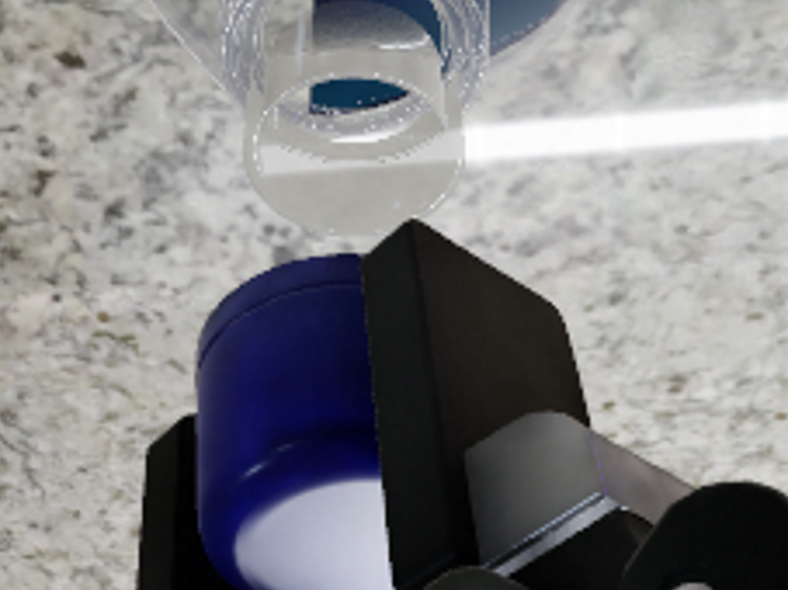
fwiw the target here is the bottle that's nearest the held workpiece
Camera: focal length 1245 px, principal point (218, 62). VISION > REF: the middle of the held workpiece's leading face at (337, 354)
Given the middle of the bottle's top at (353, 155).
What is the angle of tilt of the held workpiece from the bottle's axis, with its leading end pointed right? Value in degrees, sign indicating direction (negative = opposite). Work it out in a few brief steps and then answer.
Leading end at (337, 354)
20 mm back along its center line: (355, 517)
If it were straight, that would be at (337, 515)
The difference has a component of 18.4 px right
At about 10.6 px/mm, that's 18.4 / 10.6 = 1.7 mm
Its rear end leans asin(1.7 / 20) = 5° that way, so its leading end points left
Answer: -5

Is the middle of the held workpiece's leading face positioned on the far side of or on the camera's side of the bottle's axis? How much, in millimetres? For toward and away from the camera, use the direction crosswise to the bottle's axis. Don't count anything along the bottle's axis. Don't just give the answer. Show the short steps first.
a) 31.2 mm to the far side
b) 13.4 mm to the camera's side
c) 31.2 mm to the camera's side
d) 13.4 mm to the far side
Leading end at (337, 354), bottle at (353, 155)
Gap along the axis ≈ 17.6 mm
Pushed straight on, it lands at (338, 242)
Its miss has a component of 87.4 px away from the camera
Scale that way ≈ 6.52 px/mm
Offset = 87.4 / 6.52 = 13.4 mm
Answer: d

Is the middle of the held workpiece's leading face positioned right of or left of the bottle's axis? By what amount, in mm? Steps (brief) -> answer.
Leading end at (337, 354), bottle at (353, 155)
Gap along the axis ≈ 17.6 mm
Pushed straight on, it lands at (338, 242)
Its miss has a component of 15.4 px left
Scale that way ≈ 8.63 px/mm
Offset = 15.4 / 8.63 = 1.8 mm
Answer: 1.8 mm left
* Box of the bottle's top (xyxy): [242, 64, 465, 237]
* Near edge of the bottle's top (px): (353, 63)
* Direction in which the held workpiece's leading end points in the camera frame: [-0.01, -0.58, 0.82]
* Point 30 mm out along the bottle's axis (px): (355, 357)
